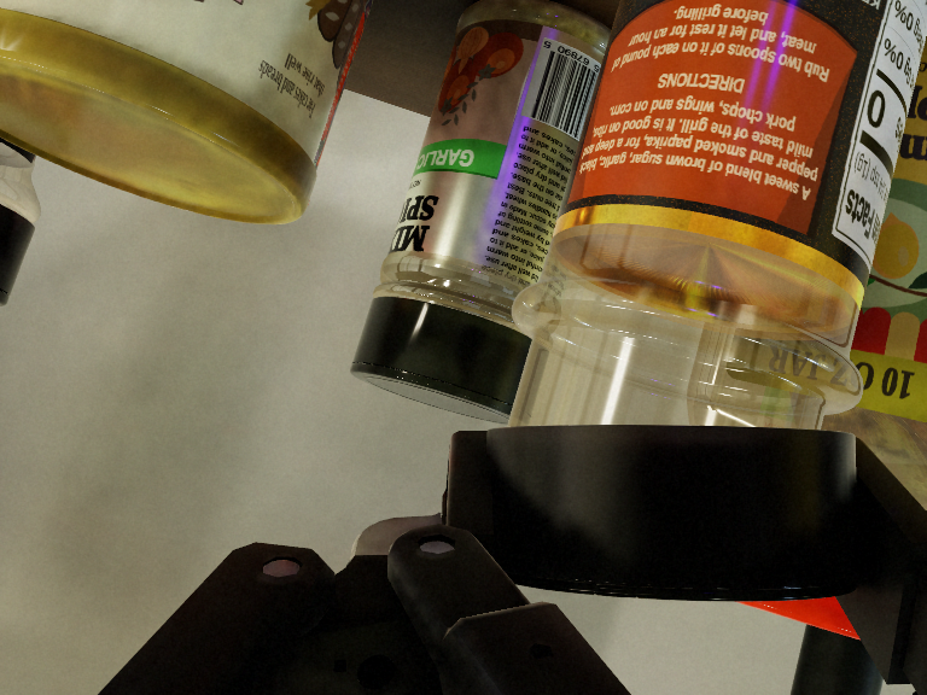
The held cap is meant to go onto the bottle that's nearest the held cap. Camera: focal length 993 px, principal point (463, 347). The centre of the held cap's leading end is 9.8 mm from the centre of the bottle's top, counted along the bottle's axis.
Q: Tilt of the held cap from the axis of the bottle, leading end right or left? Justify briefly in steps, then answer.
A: Leading end at (664, 432)
20 mm back along its center line: (665, 563)
If it were straight, that would be at (631, 557)
The difference has a component of 34.1 px right
At about 6.69 px/mm, that's 34.1 / 6.69 = 5.1 mm
Its back end leans asin(5.1 / 20) = 15° that way, so its leading end points left
So: left
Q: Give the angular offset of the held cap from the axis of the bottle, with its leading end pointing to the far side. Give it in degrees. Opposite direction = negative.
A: -5
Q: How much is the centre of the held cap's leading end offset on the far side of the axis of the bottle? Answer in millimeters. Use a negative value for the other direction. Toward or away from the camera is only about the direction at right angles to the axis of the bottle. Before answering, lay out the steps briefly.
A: Leading end at (664, 432), bottle at (674, 372)
Gap along the axis ≈ 9.8 mm
Pushed straight on, it lands at (680, 373)
Its miss has a component of 0.6 px to the near side
Scale that way ≈ 1.15 px/mm
Offset = 0.6 / 1.15 = 0.5 mm
So: -0.5
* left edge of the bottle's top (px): (515, 331)
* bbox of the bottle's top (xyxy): [515, 316, 845, 420]
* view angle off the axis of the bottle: 80°
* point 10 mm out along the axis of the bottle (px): (658, 432)
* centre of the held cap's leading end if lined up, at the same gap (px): (658, 431)
